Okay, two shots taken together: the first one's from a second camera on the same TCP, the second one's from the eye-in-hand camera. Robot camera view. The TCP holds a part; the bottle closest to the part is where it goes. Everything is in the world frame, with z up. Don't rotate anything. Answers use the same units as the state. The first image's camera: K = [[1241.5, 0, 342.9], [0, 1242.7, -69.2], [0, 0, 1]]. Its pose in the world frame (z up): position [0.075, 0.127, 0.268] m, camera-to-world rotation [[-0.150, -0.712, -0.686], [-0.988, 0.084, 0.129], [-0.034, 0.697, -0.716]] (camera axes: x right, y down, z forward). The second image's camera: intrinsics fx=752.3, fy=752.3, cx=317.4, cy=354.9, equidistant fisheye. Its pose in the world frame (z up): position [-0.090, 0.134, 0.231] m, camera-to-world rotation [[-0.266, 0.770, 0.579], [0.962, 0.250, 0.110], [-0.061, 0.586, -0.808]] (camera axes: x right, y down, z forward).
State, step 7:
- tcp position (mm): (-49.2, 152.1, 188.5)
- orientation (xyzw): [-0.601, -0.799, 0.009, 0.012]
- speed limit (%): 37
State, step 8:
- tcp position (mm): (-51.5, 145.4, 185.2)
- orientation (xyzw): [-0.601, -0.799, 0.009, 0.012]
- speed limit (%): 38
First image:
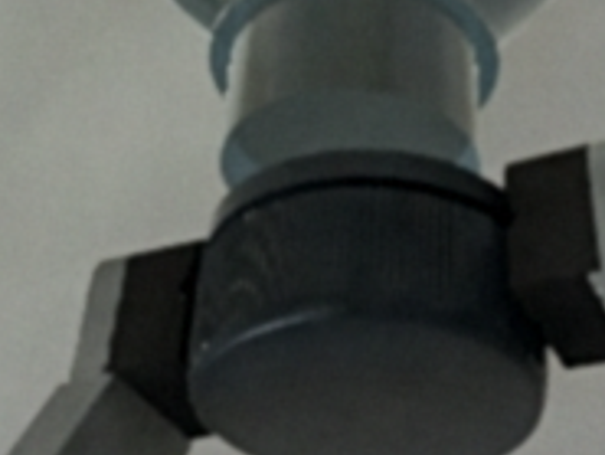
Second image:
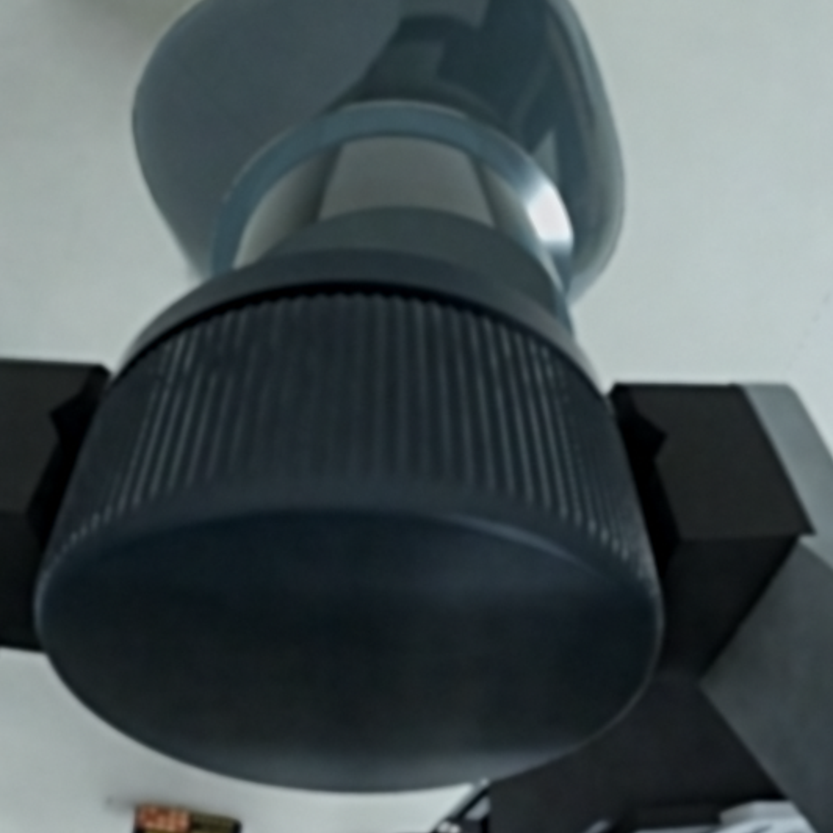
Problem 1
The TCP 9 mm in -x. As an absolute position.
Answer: (-60.5, 145.4, 185.2)

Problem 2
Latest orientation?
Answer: [-0.601, -0.799, 0.009, 0.012]

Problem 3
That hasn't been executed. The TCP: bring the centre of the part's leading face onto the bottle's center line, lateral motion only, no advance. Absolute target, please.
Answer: (-52.5, 148.6, 185.2)
